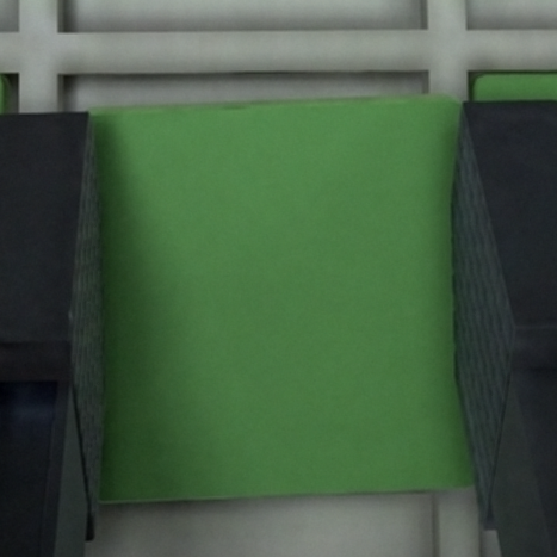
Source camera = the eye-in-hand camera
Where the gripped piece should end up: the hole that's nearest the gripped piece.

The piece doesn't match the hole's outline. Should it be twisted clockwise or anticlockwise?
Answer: clockwise

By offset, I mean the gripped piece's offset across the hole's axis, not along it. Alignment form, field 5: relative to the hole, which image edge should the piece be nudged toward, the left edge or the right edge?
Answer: Left edge

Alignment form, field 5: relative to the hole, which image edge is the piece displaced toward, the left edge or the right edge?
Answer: Right edge

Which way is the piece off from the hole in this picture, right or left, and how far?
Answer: Right, 2.0 mm

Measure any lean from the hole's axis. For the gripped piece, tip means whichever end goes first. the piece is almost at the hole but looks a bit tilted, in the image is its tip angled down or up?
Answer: its tip is angled up.

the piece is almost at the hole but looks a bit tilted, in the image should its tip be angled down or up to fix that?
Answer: its tip should be angled down.

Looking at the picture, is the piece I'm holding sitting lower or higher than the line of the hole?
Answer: lower

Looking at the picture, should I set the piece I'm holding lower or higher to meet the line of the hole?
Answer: higher
